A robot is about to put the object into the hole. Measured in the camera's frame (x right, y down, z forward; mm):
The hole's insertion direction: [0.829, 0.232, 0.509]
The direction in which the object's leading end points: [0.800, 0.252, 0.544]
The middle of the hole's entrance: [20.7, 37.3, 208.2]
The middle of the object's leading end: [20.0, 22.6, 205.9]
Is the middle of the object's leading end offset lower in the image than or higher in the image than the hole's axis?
higher
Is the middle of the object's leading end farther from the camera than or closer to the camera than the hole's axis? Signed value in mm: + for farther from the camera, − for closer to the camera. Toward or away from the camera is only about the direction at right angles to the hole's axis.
-1.6
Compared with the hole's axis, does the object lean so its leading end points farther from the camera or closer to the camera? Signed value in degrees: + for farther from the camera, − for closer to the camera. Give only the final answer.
3
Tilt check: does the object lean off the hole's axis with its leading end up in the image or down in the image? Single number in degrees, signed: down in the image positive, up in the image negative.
1
